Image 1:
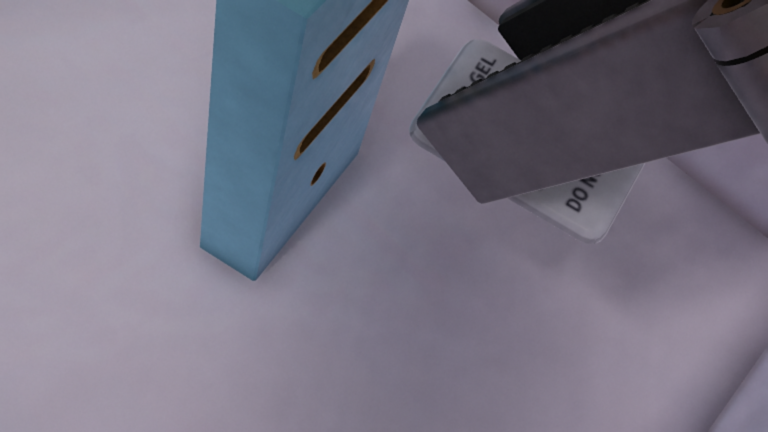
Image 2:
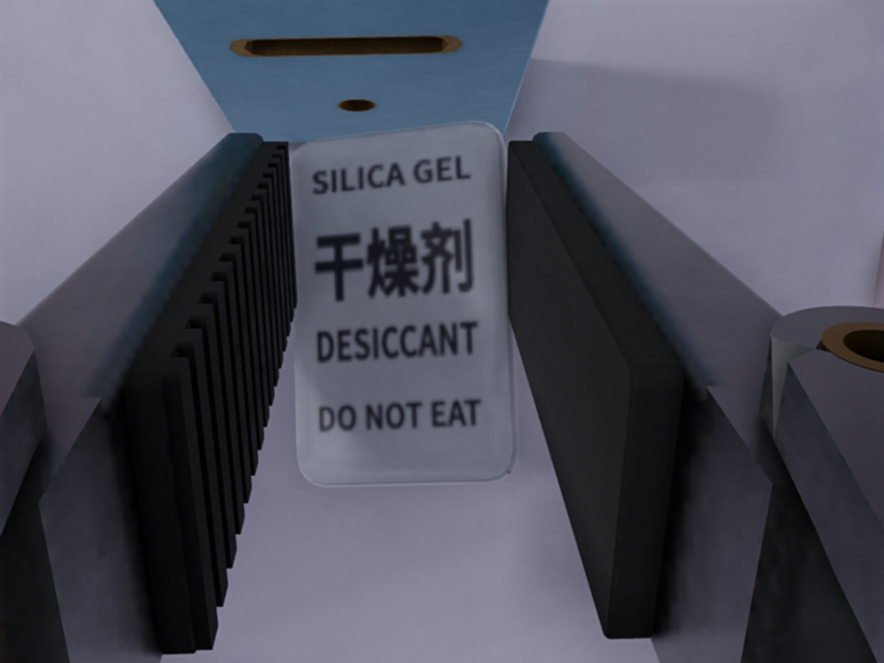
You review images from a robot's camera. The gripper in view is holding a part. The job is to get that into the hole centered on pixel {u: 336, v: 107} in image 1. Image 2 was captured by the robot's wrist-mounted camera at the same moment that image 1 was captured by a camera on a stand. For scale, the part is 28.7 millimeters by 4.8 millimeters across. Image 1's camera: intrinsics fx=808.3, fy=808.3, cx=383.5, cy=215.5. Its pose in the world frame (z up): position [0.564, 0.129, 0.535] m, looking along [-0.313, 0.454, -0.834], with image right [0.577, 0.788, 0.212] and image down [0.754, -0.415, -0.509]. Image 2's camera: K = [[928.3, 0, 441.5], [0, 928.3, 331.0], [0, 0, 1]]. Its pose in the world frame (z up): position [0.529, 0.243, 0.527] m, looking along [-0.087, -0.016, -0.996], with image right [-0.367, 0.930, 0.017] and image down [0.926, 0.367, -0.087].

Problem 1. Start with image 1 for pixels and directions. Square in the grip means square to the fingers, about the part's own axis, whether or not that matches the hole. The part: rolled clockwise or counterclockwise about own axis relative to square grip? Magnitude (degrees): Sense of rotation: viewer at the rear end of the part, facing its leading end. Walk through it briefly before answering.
Across its leading end, its midline runs from [404, 131] to [468, 37]
Square in the fingers, that would run from [408, 120] to [464, 48]
So it's rolled about 17° counterclockwise
Answer: Counterclockwise, 17°

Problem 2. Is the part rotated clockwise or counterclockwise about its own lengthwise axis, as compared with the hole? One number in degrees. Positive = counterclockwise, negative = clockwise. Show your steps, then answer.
Across its leading end, its midline runs from [404, 131] to [468, 37]
Matched to the hole, that would run from [407, 121] to [464, 48]
So it's rolled about 16° counterclockwise
Answer: 16

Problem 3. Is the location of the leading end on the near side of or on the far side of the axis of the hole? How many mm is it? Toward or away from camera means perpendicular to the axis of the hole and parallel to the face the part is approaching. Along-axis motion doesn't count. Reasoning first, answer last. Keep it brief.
Image 1: leading end at [437, 83], hole at [336, 107]
Image 2: leading end at [393, 129], hole at [346, 46]
Let g be the gap along the axis, d the offset away from image 1's camera, and s the offset downward in image 1
s ≈ -15.7 mm
In image 1 it looks 15.4 mm out along the axis: 0.97 g + 0.22 d + 0.01 s = 15.4
In image 2 it looks 5.8 mm across the axis (right is positive): 0.7 d - 0.71 s = 5.8
Solving: g = 17.8 mm, d = -7.6 mm
Answer: Near side, 7.6 mm

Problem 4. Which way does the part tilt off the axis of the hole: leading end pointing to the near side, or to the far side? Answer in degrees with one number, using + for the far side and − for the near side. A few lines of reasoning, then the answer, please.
If it were straight, the part would be seen about 82° from end-on
It's seen about 82° from end-on
Its rear end leans 82 - 82 = 0°
Answer: 0

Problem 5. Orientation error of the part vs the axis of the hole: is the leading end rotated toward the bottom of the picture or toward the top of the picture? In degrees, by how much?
Down, 1°

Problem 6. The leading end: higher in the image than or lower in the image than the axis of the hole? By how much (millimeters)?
Higher, 15.7 mm

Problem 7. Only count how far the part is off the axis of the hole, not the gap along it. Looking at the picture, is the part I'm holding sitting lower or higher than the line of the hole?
higher
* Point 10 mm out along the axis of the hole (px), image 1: [374, 130]
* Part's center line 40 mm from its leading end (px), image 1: [605, 181]
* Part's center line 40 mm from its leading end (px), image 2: [404, 443]
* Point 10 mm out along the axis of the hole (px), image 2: [348, 112]
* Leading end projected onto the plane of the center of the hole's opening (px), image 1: [366, 40]

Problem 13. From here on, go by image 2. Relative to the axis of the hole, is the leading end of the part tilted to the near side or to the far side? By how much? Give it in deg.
Far side, 1°

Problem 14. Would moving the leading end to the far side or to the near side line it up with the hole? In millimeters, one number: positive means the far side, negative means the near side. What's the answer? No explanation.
16.3

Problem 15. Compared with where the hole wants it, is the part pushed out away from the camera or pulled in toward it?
Pulled in
